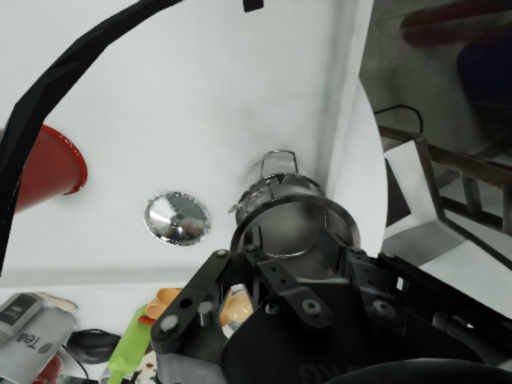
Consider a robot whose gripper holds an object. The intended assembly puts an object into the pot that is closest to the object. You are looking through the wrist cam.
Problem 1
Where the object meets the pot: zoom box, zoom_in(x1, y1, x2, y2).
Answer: zoom_in(190, 160, 350, 320)
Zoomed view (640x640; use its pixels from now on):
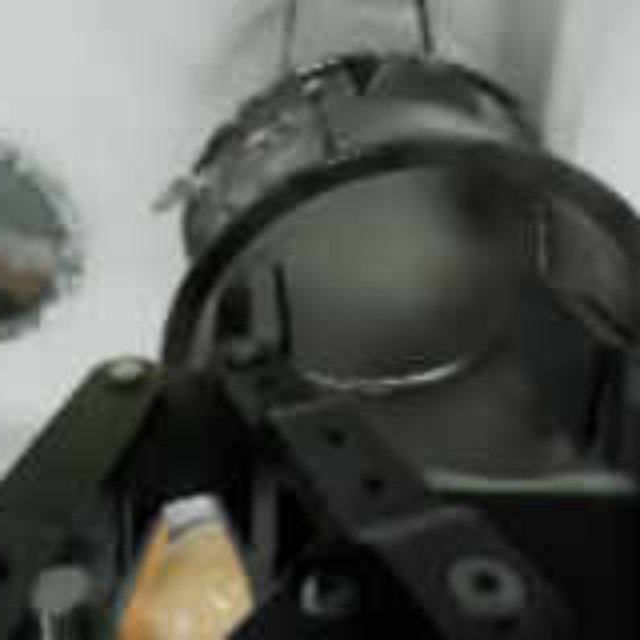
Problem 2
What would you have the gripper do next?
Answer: Swing the object's back end 4 deg away from the viewer, pivoting on its leading end. Move the object 4.5 mm toward the viewer. Then slide it straight in.
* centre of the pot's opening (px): (371, 232)
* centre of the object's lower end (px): (381, 255)
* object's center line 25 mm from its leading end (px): (400, 316)
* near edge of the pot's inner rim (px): (327, 73)
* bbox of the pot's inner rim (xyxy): [194, 66, 547, 366]
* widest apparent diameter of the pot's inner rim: 357 px
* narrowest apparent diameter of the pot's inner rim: 295 px
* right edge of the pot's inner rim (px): (550, 186)
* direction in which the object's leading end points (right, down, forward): [-0.02, -0.37, 0.93]
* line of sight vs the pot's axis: 35 deg
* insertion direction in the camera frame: [-0.02, -0.44, 0.90]
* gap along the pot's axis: 4.4 mm
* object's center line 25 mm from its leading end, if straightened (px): (400, 323)
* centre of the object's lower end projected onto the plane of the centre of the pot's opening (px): (378, 245)
